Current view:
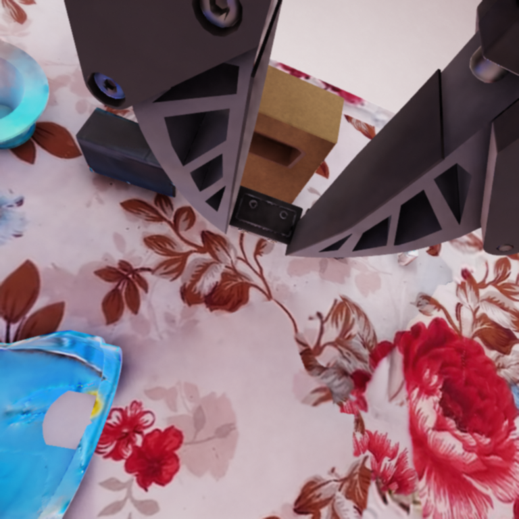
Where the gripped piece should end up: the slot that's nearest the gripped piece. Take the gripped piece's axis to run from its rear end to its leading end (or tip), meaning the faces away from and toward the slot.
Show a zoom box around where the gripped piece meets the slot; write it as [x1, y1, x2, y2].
[170, 80, 350, 260]
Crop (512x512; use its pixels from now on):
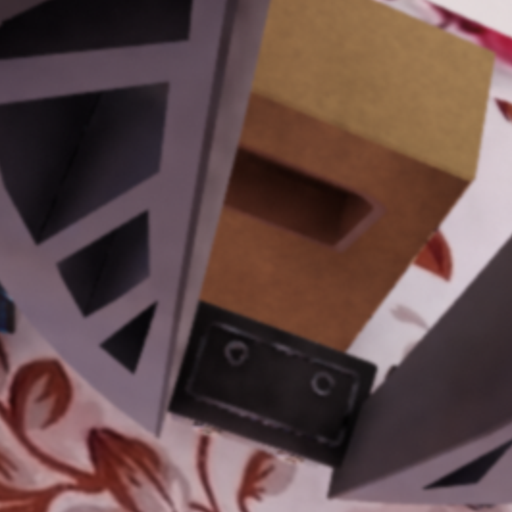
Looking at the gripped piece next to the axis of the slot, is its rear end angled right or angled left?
Left
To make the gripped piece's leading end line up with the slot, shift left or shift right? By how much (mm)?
6 mm left
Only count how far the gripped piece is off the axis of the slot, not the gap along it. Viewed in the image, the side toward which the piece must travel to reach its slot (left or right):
Left
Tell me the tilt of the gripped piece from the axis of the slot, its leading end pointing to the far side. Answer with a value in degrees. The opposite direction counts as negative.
-15.0
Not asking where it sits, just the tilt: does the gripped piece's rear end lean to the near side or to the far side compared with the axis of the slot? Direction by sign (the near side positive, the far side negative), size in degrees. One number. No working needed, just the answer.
-15.0
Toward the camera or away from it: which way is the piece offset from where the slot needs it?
Away
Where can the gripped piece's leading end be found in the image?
(281, 341)
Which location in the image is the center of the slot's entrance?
(274, 193)
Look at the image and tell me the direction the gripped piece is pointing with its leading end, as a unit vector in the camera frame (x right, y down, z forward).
[0.28, -0.95, 0.15]
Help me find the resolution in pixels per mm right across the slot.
7.1
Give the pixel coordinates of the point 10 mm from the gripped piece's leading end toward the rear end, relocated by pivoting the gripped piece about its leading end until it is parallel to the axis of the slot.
(265, 402)
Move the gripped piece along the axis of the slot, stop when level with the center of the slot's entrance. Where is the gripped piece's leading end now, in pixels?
(309, 228)
